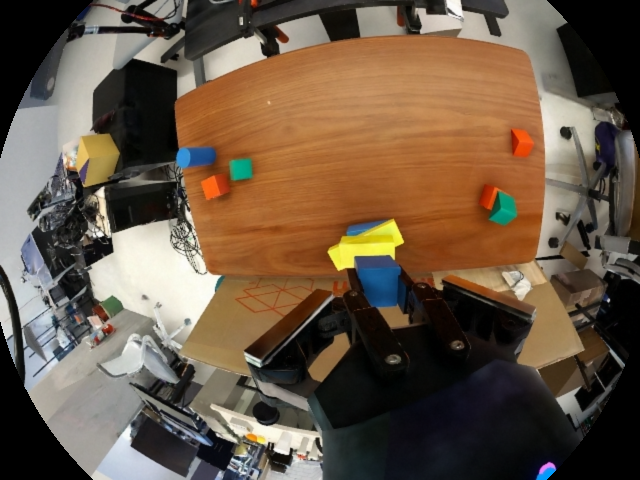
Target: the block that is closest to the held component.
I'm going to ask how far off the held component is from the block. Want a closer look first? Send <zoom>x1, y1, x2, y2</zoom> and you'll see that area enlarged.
<zoom>310, 200, 450, 340</zoom>
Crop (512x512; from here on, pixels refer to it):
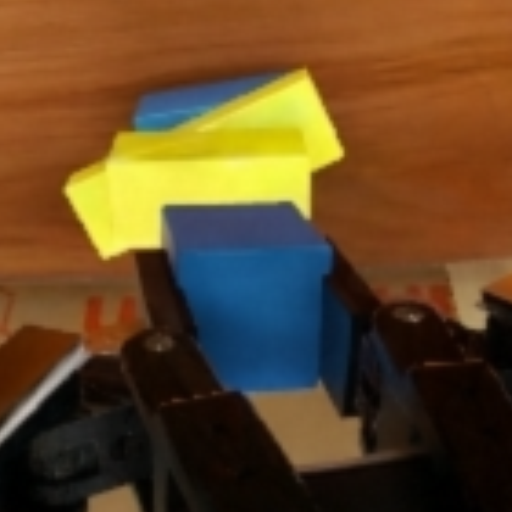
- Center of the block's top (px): [208, 204]
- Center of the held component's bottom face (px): [225, 267]
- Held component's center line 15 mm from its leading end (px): [238, 295]
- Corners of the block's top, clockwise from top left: [104, 162], [310, 156], [309, 245], [111, 249]
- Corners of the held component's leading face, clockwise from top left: [160, 203], [293, 199], [284, 326], [157, 332]
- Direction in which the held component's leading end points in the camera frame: [0.03, -0.24, 0.97]
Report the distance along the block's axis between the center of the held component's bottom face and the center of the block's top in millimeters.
Unclear from this far: probably 57 to 83 mm. A closer look would settle it.
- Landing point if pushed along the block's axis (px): [227, 161]
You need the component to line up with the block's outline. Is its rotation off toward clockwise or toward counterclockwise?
It's off toward clockwise.
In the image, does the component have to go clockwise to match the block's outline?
No.
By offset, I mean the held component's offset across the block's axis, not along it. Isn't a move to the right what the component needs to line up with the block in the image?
No
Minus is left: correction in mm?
-5 mm
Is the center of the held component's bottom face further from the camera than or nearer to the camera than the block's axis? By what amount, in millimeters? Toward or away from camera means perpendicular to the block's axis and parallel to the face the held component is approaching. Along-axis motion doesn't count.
14 mm nearer
